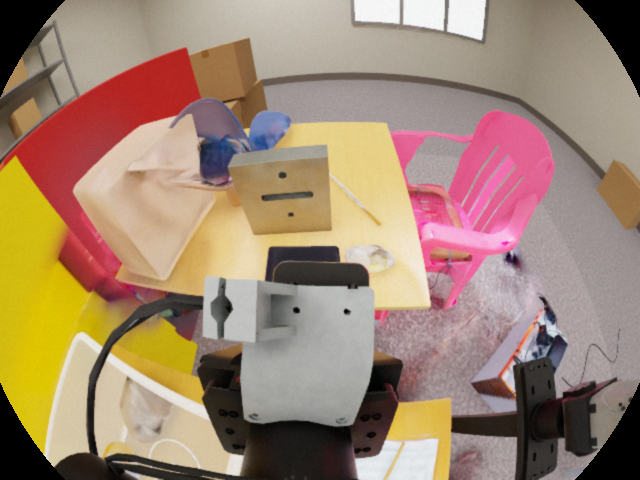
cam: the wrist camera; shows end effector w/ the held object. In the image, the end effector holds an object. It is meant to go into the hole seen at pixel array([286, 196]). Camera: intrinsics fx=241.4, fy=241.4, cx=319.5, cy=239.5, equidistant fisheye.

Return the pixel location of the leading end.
x=303, y=247
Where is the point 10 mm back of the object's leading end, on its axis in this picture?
x=303, y=255
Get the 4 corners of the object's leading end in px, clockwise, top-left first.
x=269, y=245, x=338, y=244, x=337, y=249, x=270, y=249
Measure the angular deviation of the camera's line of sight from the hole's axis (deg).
41
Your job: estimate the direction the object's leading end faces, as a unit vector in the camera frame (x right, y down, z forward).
[-0.03, -0.77, 0.63]
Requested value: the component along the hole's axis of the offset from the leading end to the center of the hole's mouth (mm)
116
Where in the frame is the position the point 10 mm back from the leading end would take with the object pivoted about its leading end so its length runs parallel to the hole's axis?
x=303, y=255
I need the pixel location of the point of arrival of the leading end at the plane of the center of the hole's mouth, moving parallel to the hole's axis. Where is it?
x=306, y=181
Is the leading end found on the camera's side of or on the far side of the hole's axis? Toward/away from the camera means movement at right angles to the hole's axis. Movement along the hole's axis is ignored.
Camera's side
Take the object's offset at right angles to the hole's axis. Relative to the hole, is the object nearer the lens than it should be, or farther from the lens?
Nearer
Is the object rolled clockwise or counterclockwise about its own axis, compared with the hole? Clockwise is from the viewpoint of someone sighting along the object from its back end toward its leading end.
Clockwise
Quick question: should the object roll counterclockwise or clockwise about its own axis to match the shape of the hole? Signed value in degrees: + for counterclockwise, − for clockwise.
5
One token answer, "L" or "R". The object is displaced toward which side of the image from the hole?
R
